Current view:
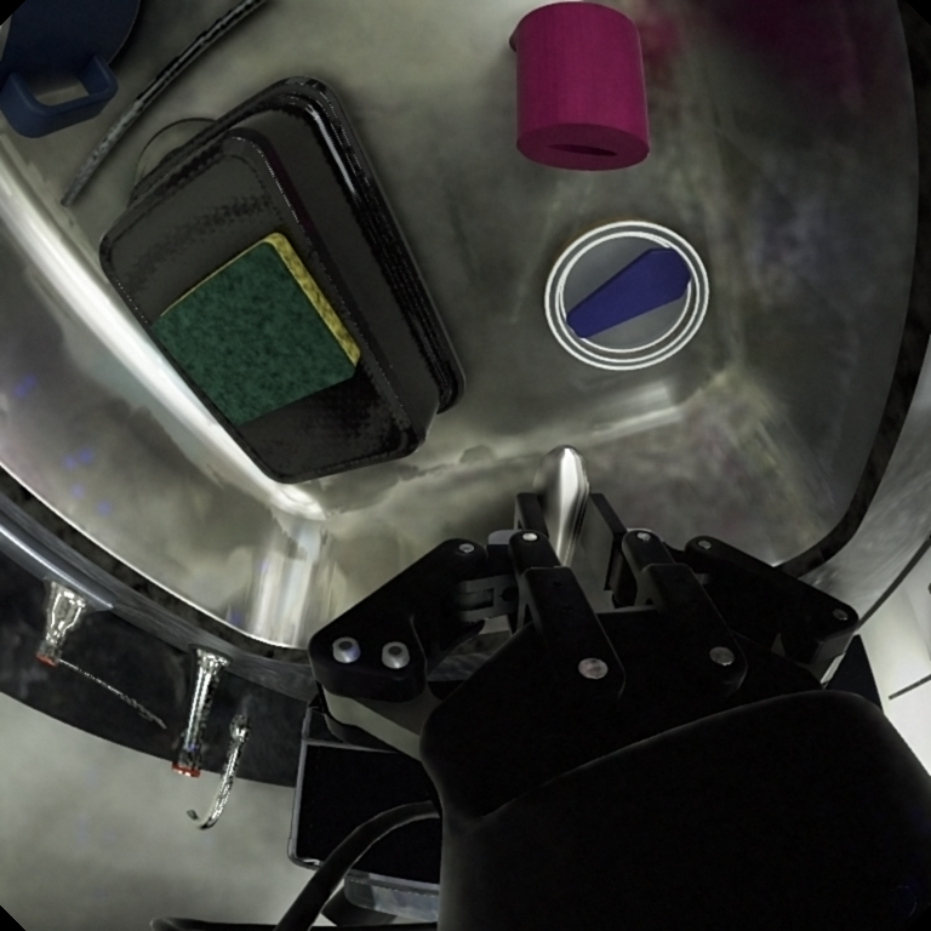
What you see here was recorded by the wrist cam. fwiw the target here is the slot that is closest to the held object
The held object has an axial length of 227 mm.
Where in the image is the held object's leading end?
(566, 446)

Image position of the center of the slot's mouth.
(583, 149)

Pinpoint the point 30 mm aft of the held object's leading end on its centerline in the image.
(557, 521)

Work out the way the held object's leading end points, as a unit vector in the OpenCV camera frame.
[0.04, -0.95, -0.30]

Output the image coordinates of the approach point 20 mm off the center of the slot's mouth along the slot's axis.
(583, 202)

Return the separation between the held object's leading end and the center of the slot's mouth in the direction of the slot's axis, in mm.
107.0 mm

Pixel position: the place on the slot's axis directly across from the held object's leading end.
(572, 451)

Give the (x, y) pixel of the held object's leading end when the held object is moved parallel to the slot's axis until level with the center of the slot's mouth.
(577, 154)

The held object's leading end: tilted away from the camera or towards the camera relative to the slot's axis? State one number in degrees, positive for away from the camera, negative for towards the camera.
+2

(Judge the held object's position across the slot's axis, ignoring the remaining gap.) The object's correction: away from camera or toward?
Toward the camera.

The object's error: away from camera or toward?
Away from the camera.

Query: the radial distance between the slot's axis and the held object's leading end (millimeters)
5.4 mm
